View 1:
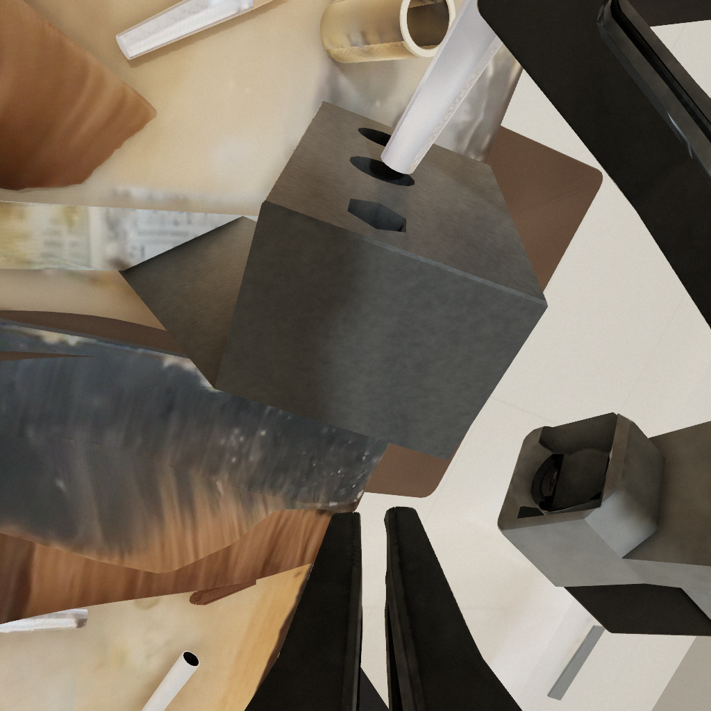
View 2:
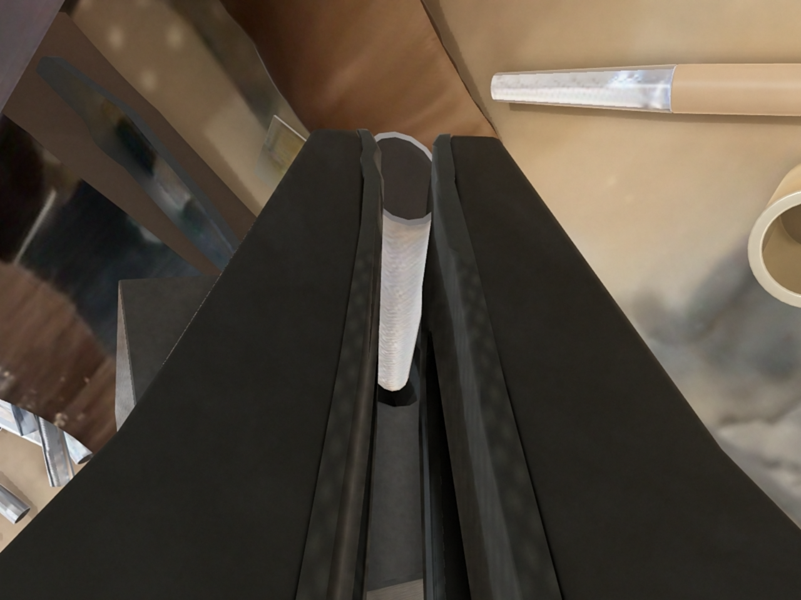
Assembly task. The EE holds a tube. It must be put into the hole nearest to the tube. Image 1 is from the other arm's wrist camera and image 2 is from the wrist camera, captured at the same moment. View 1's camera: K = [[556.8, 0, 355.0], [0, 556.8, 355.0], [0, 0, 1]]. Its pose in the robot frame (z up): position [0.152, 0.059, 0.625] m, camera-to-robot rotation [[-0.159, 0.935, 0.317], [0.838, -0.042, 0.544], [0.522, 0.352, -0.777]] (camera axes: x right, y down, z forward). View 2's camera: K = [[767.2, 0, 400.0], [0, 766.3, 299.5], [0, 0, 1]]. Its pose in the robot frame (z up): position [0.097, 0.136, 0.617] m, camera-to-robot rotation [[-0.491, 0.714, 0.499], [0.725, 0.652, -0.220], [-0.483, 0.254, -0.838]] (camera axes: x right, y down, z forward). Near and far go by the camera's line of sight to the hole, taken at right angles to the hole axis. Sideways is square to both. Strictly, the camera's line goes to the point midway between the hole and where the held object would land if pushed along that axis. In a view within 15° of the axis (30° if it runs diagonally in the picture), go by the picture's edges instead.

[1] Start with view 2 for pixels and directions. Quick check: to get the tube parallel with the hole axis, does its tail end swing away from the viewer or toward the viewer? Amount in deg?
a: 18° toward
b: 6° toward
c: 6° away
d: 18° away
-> d

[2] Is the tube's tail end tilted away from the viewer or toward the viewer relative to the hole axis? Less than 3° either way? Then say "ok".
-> toward

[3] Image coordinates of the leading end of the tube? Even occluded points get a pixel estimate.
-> [389, 367]

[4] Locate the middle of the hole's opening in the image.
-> [387, 363]

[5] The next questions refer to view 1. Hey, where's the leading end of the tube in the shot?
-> [396, 164]

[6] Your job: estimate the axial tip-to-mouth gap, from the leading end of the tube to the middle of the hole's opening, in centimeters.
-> 0.2 cm

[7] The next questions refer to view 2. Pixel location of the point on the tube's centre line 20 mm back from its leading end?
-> [393, 297]

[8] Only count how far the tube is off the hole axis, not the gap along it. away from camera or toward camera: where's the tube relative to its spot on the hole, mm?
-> toward camera, 2 mm

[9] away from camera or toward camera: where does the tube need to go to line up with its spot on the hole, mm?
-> away from camera, 2 mm

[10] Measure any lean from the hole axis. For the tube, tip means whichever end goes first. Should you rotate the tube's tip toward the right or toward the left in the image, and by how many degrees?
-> Toward the left, 8°

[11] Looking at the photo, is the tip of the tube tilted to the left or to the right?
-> To the right.

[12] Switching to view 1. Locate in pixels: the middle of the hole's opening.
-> [382, 170]

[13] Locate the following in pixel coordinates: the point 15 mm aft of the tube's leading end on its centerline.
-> [441, 90]

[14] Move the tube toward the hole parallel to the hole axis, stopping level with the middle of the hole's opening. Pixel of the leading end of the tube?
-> [391, 176]

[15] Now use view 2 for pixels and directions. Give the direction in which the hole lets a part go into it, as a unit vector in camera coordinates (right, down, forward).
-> [-0.30, 0.58, 0.76]

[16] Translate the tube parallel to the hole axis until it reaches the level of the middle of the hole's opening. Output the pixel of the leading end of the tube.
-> [383, 376]

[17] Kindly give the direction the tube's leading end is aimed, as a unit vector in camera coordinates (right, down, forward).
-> [-0.04, 0.42, 0.91]

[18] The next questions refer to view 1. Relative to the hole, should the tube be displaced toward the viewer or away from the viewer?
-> Away from the viewer

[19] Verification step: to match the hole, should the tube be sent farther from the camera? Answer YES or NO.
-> YES
